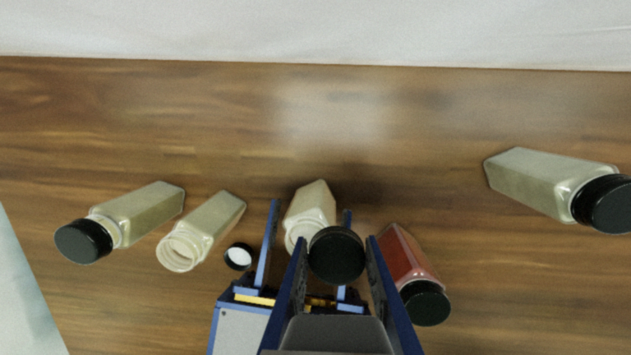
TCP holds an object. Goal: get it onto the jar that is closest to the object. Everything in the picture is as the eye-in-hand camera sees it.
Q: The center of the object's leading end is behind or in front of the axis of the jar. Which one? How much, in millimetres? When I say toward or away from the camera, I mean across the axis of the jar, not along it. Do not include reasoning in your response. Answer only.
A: in front, 5.4 mm
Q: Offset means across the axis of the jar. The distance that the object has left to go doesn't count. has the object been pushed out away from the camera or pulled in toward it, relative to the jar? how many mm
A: pulled in toward the camera, 5.4 mm
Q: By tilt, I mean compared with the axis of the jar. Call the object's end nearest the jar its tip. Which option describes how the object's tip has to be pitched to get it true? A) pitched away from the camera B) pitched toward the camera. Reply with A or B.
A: B
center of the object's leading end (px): x=336, y=251
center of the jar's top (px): x=306, y=245
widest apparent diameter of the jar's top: 44 px
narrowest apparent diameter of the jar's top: 37 px
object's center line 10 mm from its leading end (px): x=336, y=259
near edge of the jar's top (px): x=307, y=225
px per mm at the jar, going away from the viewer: 1.0
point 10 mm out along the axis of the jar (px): x=304, y=253
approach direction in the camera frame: [0.08, -0.31, 0.95]
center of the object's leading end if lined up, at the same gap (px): x=304, y=253
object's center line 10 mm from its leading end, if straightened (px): x=336, y=260
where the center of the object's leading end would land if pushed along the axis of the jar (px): x=336, y=242
